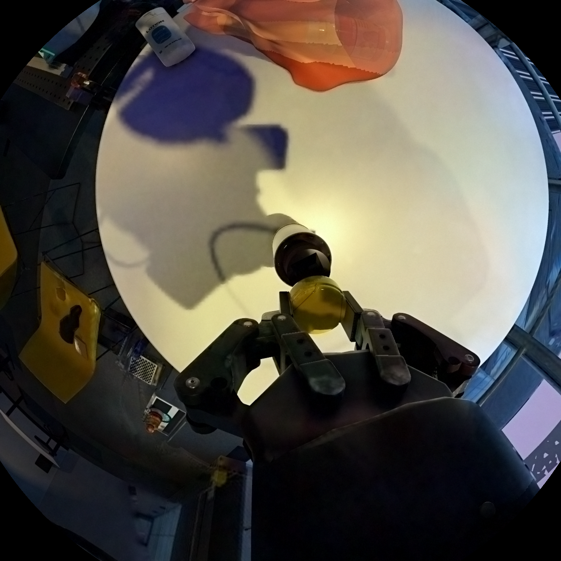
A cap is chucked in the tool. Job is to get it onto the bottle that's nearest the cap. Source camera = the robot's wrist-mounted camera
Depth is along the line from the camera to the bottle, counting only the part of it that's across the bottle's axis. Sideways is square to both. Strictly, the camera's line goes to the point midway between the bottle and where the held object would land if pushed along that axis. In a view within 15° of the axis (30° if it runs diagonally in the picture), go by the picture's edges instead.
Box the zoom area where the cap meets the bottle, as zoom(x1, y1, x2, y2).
zoom(240, 220, 360, 340)
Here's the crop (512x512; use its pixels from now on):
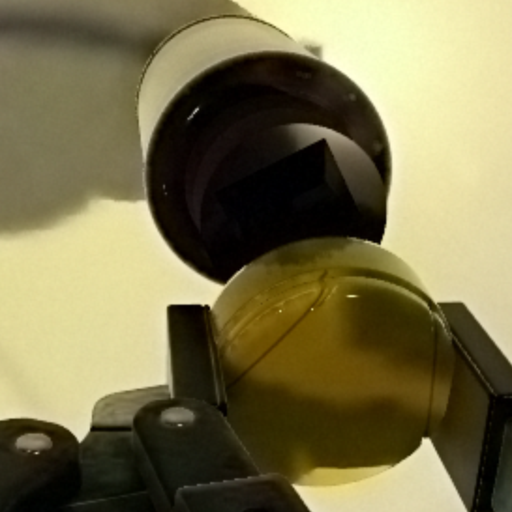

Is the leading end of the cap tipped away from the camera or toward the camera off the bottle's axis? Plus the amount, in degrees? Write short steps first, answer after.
Leading end at (320,340)
10 mm back along its center line: (330,375)
If it were straight, that would be at (331,366)
The difference has a component of 8.1 px away from the camera
At about 5.42 px/mm, that's 8.1 / 5.42 = 1.5 mm
Its rear end leans asin(1.5 / 10) = 9° that way, so its leading end points toward the camera
So: toward, 9°

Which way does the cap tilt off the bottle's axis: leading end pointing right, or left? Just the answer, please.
right

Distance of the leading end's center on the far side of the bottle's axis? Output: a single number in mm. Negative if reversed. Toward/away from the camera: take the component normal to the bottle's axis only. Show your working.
Leading end at (320,340), bottle at (295,217)
Gap along the axis ≈ 10.8 mm
Pushed straight on, it lands at (309,315)
Its miss has a component of 94.3 px away from the camera
Scale that way ≈ 5.24 px/mm
Offset = 94.3 / 5.24 = 18.0 mm
So: 18.0
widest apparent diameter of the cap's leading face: 236 px
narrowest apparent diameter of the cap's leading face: 190 px
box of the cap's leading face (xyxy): [202, 236, 434, 432]
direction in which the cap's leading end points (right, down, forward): [-0.05, -0.49, 0.87]
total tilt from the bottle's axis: 10°
